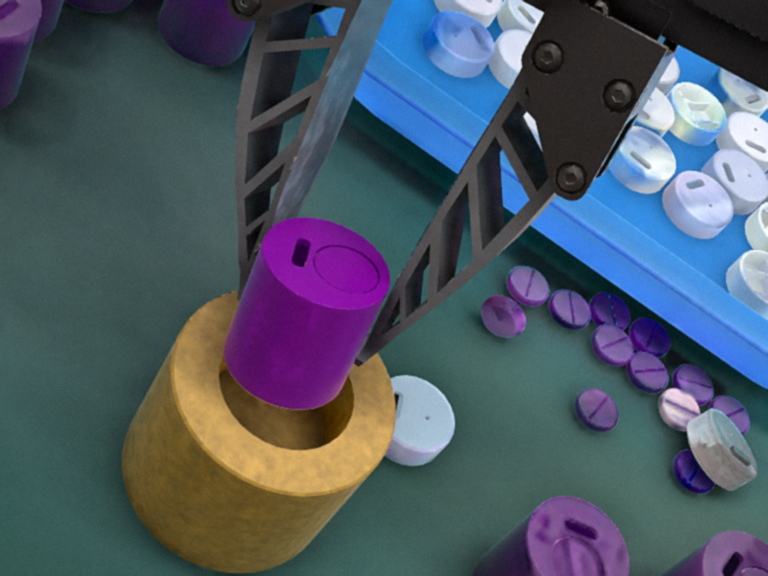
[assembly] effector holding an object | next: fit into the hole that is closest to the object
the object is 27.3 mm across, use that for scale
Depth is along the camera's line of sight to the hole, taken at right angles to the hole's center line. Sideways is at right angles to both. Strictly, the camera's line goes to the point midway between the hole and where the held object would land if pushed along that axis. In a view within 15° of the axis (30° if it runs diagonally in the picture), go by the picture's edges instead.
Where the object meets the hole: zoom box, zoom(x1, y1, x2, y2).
zoom(100, 220, 420, 540)
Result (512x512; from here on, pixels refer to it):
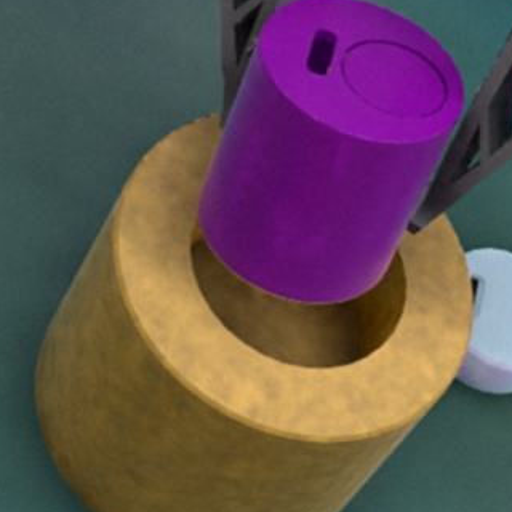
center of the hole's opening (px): [300, 265]
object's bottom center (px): [294, 228]
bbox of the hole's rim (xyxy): [190, 168, 406, 367]
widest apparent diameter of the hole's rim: 229 px
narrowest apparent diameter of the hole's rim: 184 px
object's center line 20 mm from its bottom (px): [339, 123]
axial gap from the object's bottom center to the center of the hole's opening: 5 mm
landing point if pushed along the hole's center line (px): [280, 248]
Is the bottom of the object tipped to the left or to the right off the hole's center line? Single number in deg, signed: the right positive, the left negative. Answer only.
+8
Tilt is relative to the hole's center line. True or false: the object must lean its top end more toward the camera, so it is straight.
True
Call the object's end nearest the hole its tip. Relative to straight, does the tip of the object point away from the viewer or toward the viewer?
toward
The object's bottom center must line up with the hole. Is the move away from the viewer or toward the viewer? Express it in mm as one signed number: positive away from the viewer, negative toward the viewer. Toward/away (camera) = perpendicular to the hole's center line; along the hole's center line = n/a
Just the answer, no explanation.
-1
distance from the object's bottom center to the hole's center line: 4 mm
